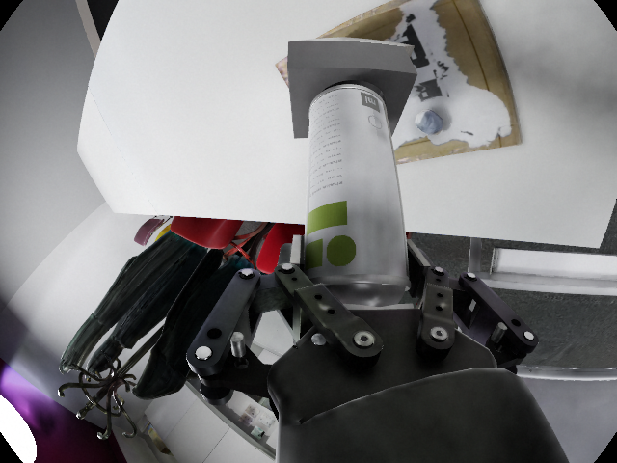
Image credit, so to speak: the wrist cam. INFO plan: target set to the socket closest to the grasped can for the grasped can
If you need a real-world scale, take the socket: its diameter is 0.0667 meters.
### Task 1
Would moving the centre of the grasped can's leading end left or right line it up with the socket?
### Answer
right
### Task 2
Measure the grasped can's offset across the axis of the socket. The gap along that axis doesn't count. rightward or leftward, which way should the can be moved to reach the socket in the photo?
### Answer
rightward
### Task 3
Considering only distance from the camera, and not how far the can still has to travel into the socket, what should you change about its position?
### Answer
Move it farther from the camera
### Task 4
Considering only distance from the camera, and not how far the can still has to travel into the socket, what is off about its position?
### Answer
It is too close to the camera
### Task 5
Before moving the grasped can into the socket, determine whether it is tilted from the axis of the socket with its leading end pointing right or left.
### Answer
right
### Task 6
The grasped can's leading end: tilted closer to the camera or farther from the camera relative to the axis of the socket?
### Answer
farther
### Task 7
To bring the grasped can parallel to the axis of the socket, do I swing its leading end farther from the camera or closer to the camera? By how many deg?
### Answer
closer, 4°
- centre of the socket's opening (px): (350, 107)
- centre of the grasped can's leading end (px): (347, 114)
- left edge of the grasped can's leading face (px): (310, 119)
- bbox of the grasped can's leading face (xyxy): [309, 84, 386, 139]
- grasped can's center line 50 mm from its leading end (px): (351, 160)
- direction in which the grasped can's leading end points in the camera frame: [0.04, -0.94, 0.35]
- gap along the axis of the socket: 16 mm
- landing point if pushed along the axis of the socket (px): (345, 102)
